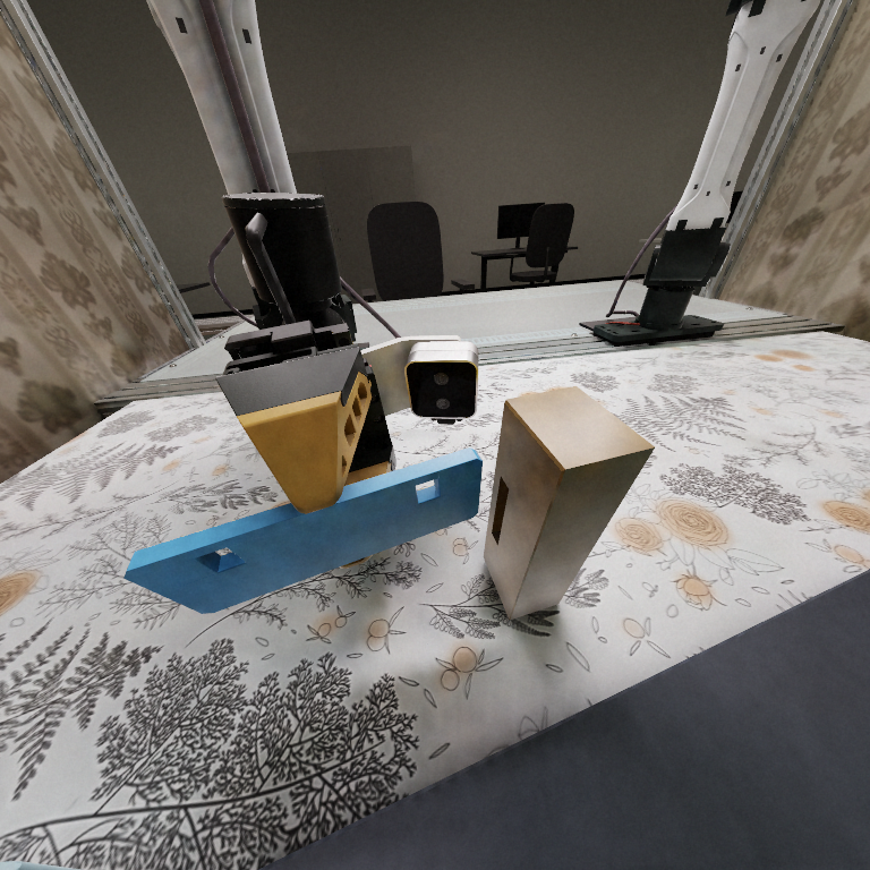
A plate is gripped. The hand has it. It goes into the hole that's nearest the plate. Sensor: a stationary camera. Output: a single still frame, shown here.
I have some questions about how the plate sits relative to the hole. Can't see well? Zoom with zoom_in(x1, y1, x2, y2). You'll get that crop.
zoom_in(150, 260, 620, 730)
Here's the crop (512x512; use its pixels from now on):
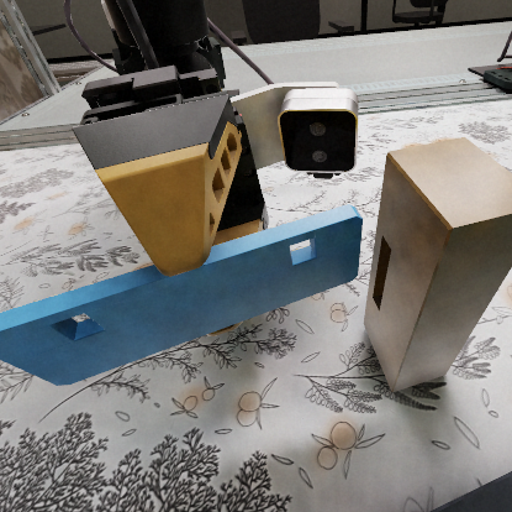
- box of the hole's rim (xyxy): [372, 234, 391, 311]
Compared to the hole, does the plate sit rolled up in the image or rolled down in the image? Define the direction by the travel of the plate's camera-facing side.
down
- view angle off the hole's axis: 72 deg
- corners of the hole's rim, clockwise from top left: [382, 234], [391, 249], [379, 311], [372, 297]
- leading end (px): [356, 244]
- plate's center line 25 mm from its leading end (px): [300, 263]
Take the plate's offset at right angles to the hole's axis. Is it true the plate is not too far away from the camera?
Yes
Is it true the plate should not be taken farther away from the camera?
No
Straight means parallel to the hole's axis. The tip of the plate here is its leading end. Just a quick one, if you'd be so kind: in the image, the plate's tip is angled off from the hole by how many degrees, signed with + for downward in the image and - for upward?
-5°
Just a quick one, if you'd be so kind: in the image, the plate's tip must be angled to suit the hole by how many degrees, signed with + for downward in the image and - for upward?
+5°
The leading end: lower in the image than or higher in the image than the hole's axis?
higher
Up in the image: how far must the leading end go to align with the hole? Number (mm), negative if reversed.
-15.5
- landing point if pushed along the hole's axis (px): [377, 239]
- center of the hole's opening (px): [380, 276]
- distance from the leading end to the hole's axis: 18.1 mm
